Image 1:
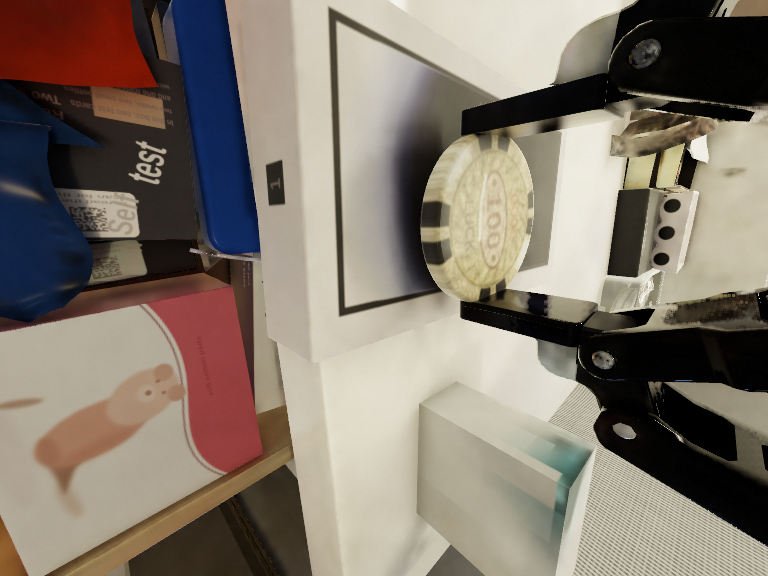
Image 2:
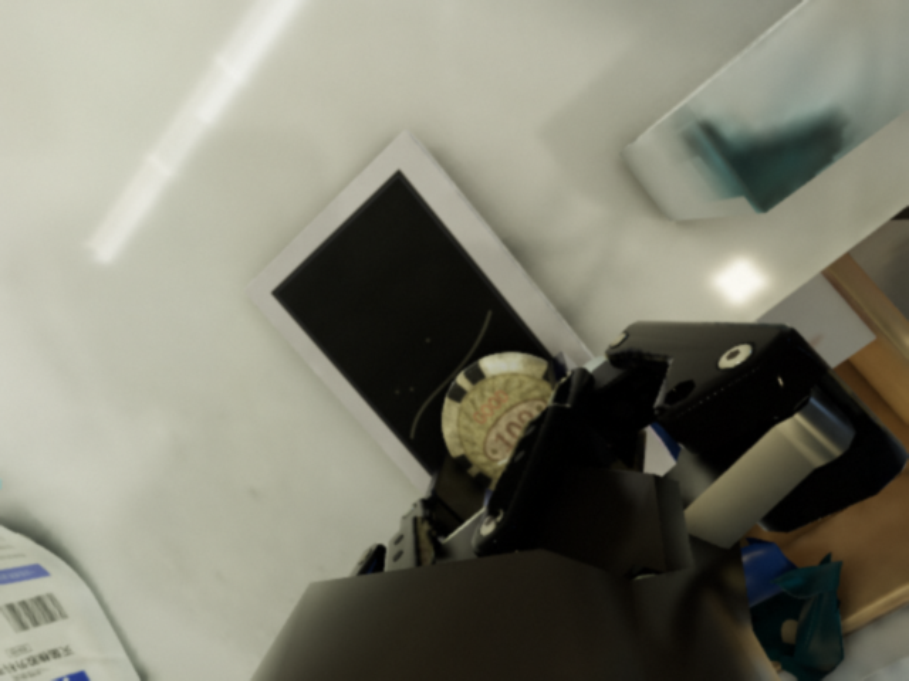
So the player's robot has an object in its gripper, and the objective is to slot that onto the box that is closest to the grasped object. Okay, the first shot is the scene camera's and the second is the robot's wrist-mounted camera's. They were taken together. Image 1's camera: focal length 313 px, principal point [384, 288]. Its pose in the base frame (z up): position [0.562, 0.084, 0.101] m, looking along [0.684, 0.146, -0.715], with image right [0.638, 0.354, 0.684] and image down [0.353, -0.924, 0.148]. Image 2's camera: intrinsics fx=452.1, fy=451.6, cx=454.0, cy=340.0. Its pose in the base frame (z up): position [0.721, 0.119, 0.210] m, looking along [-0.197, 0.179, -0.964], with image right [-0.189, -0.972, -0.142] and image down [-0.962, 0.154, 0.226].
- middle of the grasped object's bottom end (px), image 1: [476, 221]
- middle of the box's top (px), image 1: [487, 196]
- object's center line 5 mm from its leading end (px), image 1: [489, 221]
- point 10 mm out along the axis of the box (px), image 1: [510, 195]
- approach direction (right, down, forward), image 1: [-0.68, -0.15, 0.71]
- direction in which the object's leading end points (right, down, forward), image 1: [-0.65, -0.17, 0.74]
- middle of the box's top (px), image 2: [456, 378]
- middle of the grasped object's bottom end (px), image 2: [515, 422]
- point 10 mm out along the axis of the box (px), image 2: [453, 385]
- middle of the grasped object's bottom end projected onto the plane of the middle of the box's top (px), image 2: [515, 411]
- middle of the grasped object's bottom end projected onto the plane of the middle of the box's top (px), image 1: [449, 221]
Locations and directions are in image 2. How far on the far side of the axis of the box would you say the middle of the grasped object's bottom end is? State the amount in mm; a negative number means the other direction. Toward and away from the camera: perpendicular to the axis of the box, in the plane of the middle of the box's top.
8.7
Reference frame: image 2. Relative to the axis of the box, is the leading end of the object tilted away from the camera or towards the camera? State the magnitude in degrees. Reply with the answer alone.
towards, 1°
